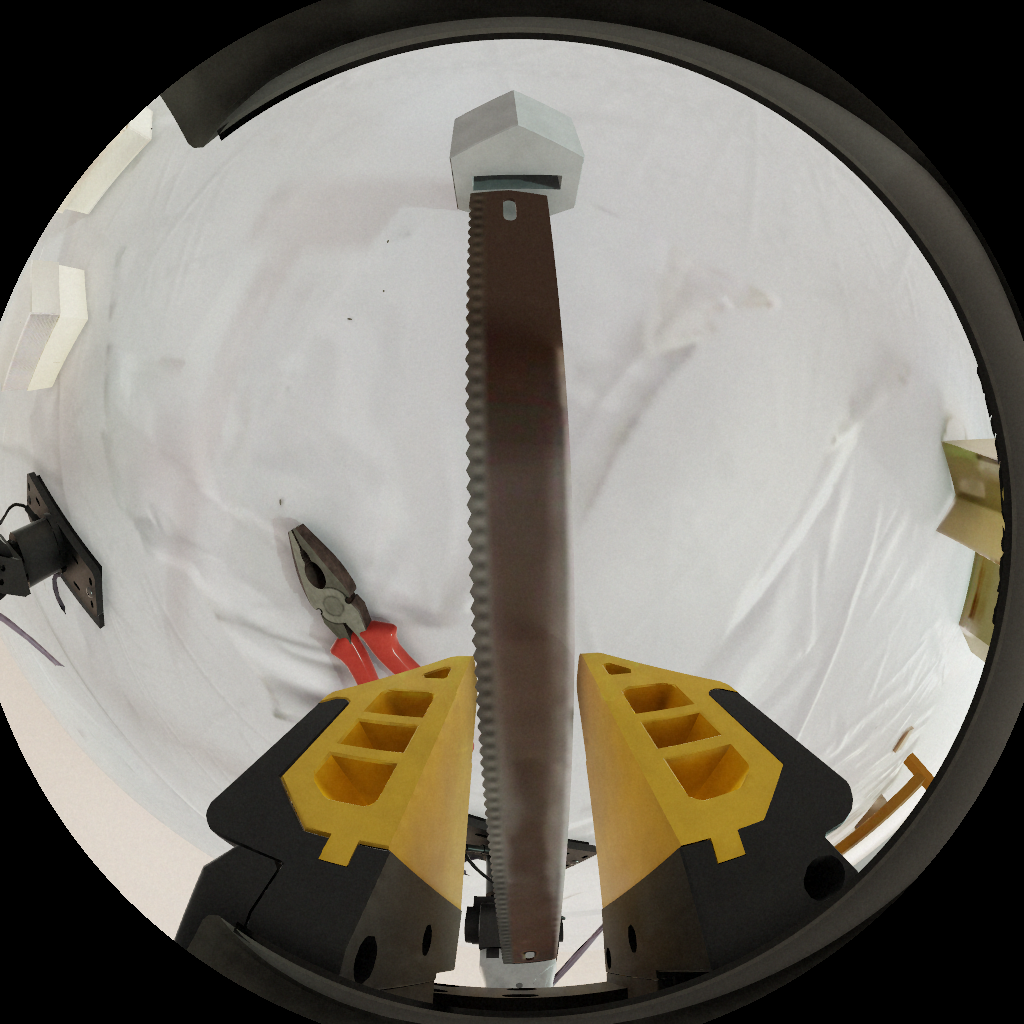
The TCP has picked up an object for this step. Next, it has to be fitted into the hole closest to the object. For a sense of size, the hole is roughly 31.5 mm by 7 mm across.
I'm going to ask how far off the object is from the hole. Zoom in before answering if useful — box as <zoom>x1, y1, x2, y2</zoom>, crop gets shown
<zoom>350, 110, 630, 390</zoom>
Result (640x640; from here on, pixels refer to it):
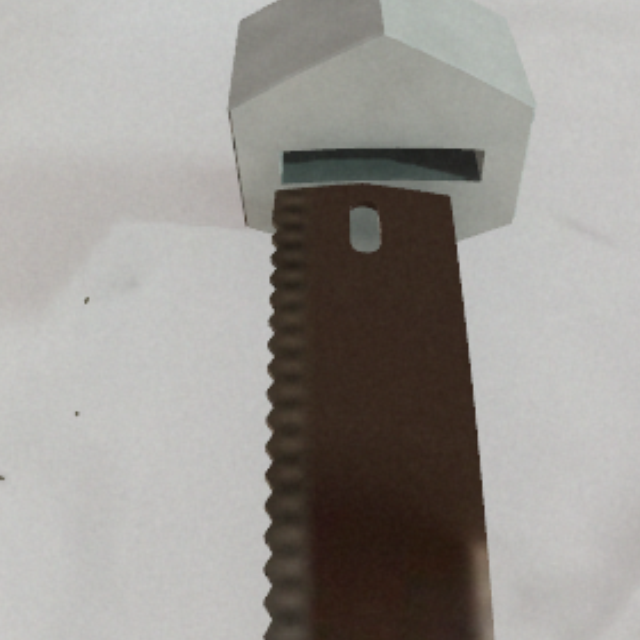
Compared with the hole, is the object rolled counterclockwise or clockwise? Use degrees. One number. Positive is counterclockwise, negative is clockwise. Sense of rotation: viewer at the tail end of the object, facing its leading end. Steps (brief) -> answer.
Across its leading end, its midline runs from (297, 185) to (427, 189)
Matched to the hole, that would run from (297, 188) to (427, 186)
So it's rolled about 4° clockwise
Final answer: -4
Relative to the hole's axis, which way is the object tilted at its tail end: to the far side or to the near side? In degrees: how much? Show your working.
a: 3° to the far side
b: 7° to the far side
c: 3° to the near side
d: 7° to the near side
If it were straight, the object would be seen about 37° from end-on
It's seen about 40° from end-on
Its tail end leans 40 - 37 = 3° to the far side, so its leading end points to the near side
Final answer: a
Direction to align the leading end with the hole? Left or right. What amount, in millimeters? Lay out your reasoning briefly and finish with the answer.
Leading end at (362, 186), hole at (382, 164)
Gap along the axis ≈ 9.0 mm
Pushed straight in, it lands at (360, 155)
Its miss has a component of 20.4 px left
Scale that way ≈ 6.51 px/mm
Offset = 20.4 / 6.51 = 3.1 mm
Final answer: Right, 3.1 mm
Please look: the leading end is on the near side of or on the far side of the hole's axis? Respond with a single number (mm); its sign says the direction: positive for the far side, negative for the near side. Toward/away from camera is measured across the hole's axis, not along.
-2.2
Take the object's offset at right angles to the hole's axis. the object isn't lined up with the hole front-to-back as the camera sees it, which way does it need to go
back, away from the camera
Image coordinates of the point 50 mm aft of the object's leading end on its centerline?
(373, 441)
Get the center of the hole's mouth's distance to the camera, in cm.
15.2 cm
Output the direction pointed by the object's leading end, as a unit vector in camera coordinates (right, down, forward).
[-0.03, -1.00, 0.03]
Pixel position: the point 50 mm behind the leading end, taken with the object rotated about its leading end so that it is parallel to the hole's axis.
(377, 429)
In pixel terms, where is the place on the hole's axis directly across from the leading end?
(384, 195)
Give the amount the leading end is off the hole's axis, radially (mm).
3.8 mm
